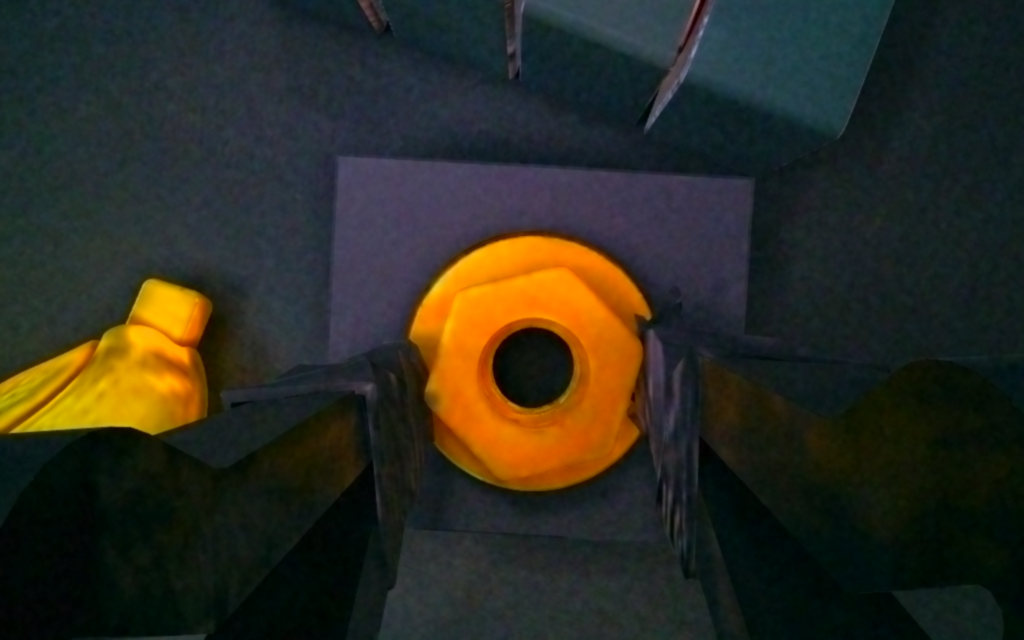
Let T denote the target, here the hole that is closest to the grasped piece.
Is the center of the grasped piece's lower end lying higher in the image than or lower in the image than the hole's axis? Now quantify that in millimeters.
0.2 mm lower
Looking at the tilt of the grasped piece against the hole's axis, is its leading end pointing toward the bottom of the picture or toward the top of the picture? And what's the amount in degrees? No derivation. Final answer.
1 deg up
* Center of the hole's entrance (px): (531, 358)
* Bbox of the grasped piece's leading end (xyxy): [406, 236, 660, 489]
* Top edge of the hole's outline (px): (532, 231)
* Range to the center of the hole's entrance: 11.7 cm
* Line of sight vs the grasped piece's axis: 6 deg
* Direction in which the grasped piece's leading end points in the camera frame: [0.02, -0.05, 1.00]
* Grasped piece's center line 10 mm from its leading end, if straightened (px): (534, 370)
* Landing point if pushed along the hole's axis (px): (532, 360)
